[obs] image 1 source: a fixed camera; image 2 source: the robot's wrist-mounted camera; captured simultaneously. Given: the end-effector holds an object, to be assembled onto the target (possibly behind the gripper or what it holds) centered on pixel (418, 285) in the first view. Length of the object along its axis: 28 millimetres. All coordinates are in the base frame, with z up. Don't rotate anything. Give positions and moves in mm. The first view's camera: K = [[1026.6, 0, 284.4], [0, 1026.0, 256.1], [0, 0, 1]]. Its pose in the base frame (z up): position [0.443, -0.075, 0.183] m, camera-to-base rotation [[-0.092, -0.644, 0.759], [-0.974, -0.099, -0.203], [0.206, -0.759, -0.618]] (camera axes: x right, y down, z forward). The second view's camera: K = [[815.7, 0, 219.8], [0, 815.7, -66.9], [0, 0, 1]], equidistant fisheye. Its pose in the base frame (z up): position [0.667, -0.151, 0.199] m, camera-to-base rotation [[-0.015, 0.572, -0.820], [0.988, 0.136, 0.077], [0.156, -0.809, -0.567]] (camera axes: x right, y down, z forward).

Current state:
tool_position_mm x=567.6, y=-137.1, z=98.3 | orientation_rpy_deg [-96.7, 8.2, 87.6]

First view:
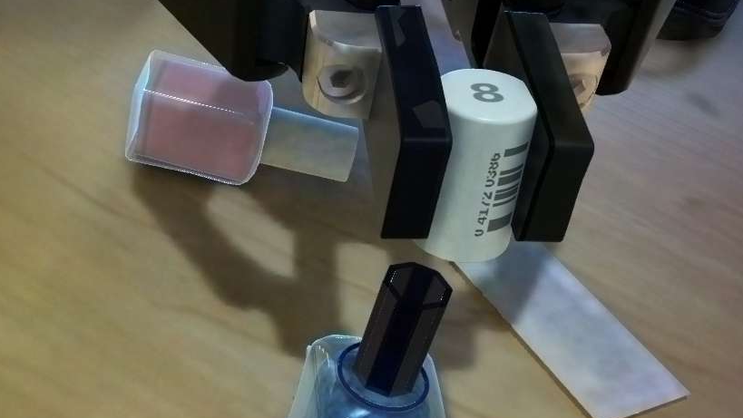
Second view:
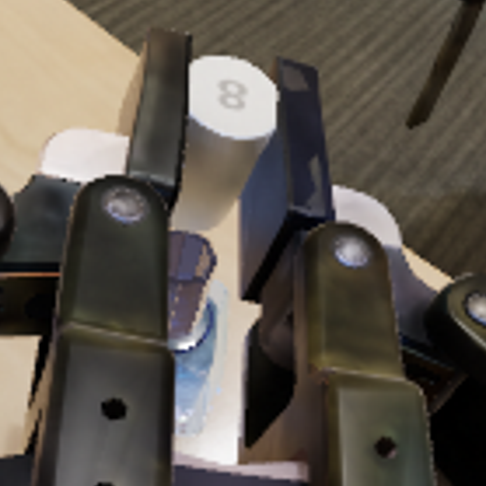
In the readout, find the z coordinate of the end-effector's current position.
98.3

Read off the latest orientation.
[-96.7, 8.2, 87.6]

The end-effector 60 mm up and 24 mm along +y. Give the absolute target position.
x=567.6, y=-113.1, z=158.3

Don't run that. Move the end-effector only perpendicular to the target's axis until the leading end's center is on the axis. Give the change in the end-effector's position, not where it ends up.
x=3.8, y=1.6, z=0.0
